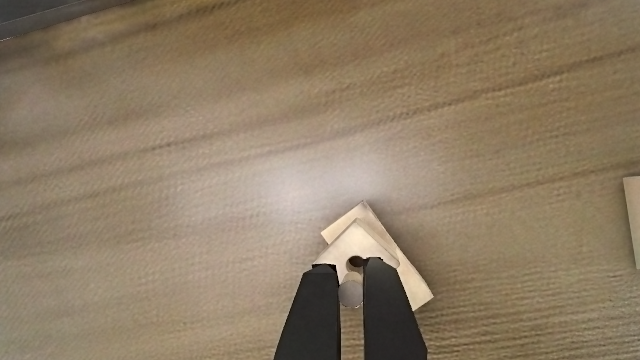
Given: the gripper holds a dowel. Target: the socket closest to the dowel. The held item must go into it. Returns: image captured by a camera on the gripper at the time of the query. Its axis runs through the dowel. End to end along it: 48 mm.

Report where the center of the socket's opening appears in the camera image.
x=356, y=265
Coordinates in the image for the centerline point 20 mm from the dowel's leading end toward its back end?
x=352, y=286
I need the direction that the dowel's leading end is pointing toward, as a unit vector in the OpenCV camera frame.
[0.10, 0.17, 0.98]
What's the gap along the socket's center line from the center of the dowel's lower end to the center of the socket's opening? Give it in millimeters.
Hard to tell from nearly end-on: roughly 0 to 12 mm. A look from the side would help.
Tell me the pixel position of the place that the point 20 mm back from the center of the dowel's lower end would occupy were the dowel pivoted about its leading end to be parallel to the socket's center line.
x=350, y=294
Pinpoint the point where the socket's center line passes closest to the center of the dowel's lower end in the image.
x=355, y=267
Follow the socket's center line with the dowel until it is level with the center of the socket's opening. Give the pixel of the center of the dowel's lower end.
x=353, y=279
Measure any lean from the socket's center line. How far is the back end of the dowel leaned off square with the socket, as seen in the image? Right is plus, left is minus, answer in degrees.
1.5°
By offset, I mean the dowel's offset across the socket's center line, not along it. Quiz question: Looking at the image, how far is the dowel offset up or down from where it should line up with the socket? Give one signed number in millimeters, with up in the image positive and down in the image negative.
-6.4 mm
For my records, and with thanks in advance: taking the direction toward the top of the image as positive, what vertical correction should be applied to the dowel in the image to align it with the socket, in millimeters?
+6.4 mm
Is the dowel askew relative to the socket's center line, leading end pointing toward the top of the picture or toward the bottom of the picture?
down
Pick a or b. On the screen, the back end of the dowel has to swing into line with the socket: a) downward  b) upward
a
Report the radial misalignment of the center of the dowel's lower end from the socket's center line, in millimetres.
6.6
